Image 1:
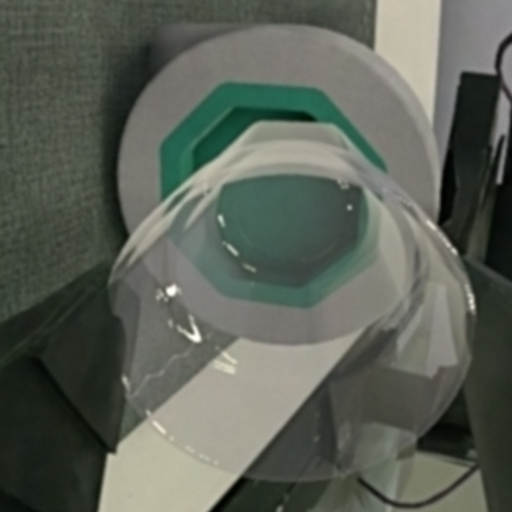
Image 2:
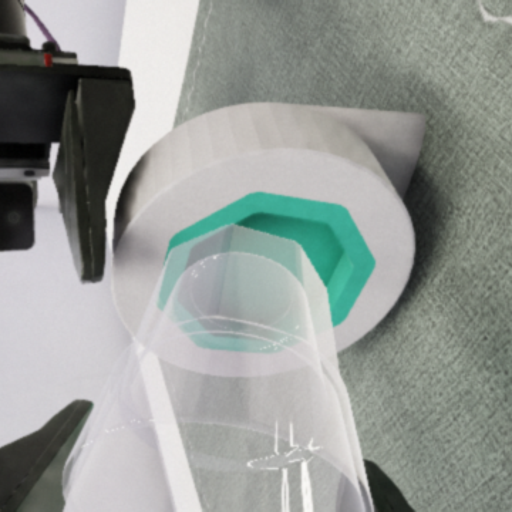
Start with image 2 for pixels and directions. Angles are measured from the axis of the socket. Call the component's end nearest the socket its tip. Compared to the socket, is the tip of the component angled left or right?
Right.
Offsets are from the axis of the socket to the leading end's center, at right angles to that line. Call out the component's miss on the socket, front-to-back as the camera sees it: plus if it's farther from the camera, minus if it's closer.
-4.4 mm
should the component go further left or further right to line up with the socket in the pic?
further right
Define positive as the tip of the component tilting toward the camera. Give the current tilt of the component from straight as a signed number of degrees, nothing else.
-5
